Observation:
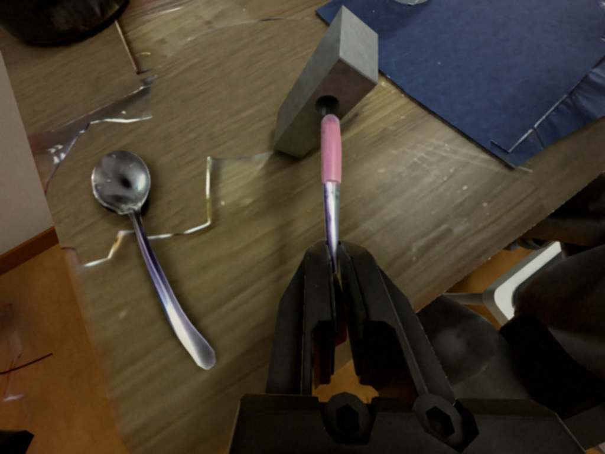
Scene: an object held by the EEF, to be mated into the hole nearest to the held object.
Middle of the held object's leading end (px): (330, 117)
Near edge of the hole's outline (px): (327, 95)
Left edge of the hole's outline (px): (314, 105)
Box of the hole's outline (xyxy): [314, 95, 339, 115]
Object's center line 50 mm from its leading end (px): (331, 196)
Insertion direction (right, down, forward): [0.09, -0.95, 0.29]
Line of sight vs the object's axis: 46°
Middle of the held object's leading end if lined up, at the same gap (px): (326, 112)
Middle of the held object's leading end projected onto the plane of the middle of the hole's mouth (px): (330, 111)
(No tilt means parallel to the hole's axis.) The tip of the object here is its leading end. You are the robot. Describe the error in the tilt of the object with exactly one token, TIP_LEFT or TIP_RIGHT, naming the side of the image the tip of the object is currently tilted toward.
TIP_LEFT
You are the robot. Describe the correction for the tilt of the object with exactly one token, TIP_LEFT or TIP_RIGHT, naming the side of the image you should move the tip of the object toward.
TIP_RIGHT
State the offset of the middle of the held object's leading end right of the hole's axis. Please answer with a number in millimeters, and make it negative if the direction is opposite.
2.1
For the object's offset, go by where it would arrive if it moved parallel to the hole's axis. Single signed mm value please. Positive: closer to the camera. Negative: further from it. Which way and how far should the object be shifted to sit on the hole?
3.9
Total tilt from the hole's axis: 4°
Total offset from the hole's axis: 4.5 mm
